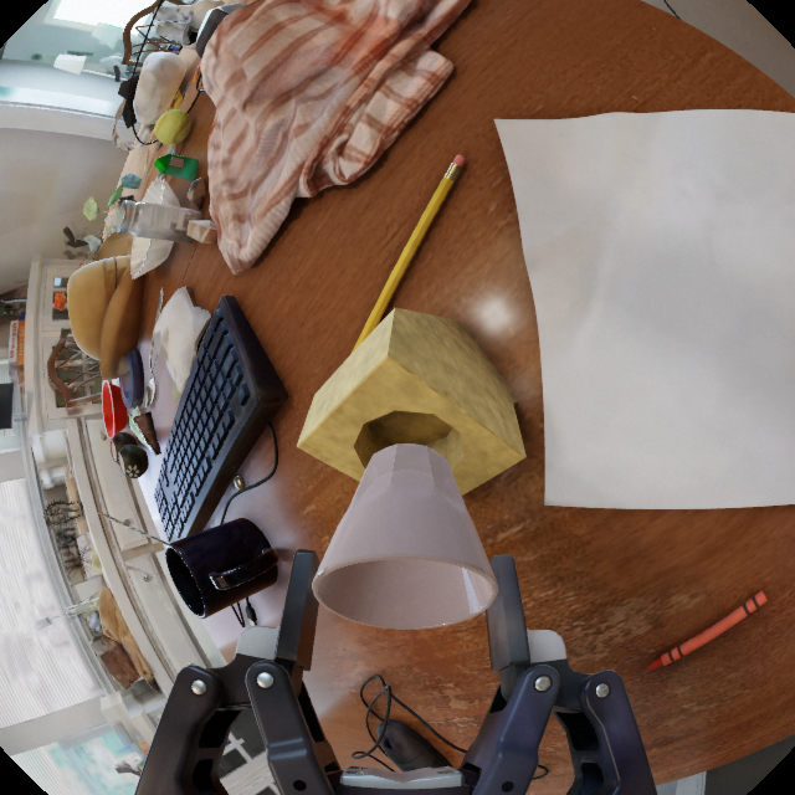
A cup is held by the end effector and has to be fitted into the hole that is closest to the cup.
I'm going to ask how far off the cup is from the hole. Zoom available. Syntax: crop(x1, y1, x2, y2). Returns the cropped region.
crop(220, 330, 560, 670)
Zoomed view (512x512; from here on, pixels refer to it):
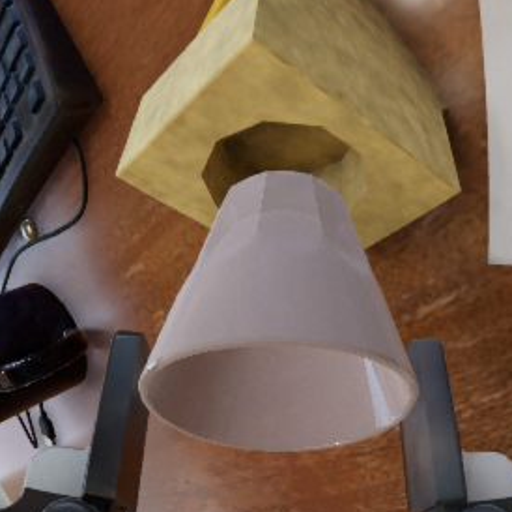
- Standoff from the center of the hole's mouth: 10.4 mm
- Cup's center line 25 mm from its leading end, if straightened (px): (278, 293)
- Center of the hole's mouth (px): (284, 182)
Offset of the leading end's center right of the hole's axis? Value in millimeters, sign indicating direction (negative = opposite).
+0.1
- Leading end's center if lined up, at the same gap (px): (282, 210)
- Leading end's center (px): (283, 215)
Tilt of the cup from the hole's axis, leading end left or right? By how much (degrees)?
1 deg left
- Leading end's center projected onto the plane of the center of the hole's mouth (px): (284, 187)
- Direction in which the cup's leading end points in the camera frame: [0.04, -0.57, 0.82]
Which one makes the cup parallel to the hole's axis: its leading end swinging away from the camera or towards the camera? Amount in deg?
5 deg towards
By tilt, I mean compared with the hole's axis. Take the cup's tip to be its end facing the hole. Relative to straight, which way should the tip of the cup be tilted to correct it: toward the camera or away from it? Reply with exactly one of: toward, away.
toward
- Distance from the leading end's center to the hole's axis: 2.0 mm
